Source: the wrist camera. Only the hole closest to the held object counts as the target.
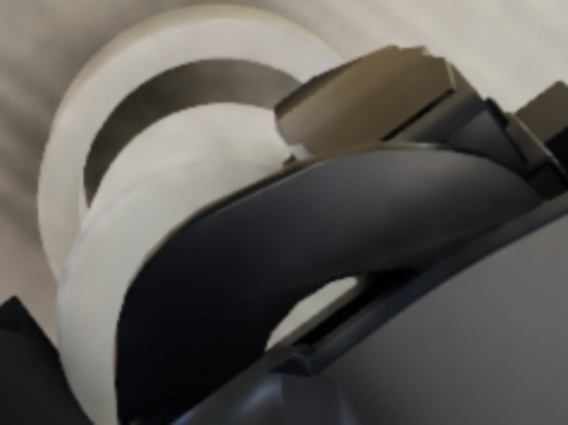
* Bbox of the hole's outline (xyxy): [79, 59, 361, 339]
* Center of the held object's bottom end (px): (225, 237)
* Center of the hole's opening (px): (222, 199)
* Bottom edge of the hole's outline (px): (222, 340)
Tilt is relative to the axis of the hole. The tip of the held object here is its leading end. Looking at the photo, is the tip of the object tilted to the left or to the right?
To the right.
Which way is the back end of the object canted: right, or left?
It's canted left.
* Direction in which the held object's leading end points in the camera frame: [-0.05, -0.04, 1.00]
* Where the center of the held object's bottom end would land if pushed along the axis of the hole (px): (220, 214)
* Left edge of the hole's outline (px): (77, 203)
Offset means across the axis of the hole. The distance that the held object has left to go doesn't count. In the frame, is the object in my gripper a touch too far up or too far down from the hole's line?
down
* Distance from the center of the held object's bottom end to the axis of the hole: 1.7 mm
